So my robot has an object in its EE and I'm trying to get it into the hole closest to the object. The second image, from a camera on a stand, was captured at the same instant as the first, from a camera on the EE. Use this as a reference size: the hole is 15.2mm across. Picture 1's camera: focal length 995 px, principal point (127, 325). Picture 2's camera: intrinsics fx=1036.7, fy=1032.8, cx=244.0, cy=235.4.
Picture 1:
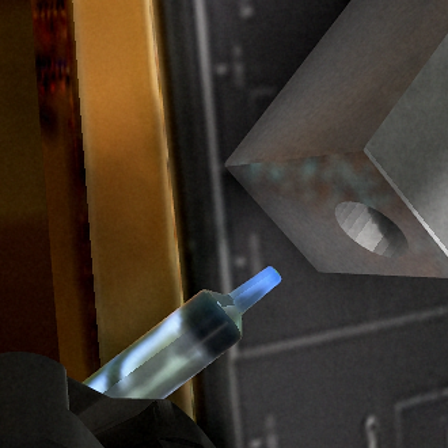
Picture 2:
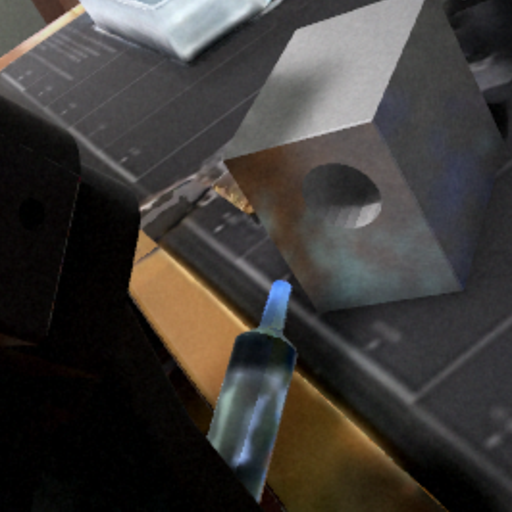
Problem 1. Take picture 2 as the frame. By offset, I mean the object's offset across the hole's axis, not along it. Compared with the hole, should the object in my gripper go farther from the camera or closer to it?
It should go closer to the camera.

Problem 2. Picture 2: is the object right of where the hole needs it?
no

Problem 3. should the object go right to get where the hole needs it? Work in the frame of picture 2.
yes

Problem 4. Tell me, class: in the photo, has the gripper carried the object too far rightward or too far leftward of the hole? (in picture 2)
It has carried it too far leftward.

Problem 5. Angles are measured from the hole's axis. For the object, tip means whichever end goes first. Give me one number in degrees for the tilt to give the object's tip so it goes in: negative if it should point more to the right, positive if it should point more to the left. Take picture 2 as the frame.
-8°

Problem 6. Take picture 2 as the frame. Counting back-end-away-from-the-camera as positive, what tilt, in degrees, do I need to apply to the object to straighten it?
-19 degrees

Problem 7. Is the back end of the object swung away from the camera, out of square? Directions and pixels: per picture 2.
Yes

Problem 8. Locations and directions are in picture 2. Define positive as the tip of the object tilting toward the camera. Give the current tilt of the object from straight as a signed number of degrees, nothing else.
19
